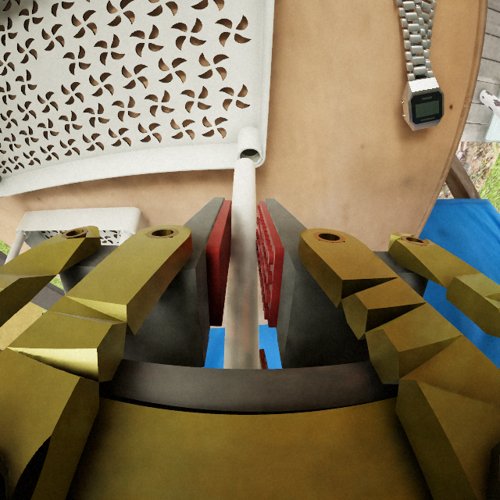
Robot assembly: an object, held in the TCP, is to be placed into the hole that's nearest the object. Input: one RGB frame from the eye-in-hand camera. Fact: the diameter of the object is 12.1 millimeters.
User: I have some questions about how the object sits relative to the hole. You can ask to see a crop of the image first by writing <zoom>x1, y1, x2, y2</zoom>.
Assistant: <zoom>180, 120, 280, 220</zoom>
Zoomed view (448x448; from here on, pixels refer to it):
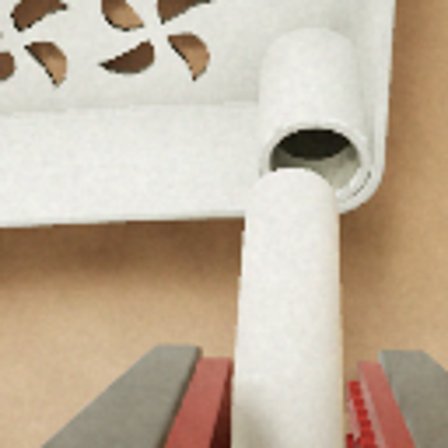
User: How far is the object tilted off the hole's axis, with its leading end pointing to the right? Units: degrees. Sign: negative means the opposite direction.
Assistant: 1
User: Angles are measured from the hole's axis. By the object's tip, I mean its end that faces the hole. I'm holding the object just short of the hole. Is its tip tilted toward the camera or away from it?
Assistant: Away from the camera.
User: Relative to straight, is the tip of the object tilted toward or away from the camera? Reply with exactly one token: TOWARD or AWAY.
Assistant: AWAY
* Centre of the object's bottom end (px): (292, 204)
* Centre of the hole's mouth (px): (315, 164)
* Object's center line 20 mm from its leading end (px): (290, 298)
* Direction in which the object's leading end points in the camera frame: [0.00, -0.81, 0.59]
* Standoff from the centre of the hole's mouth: 8.5 mm
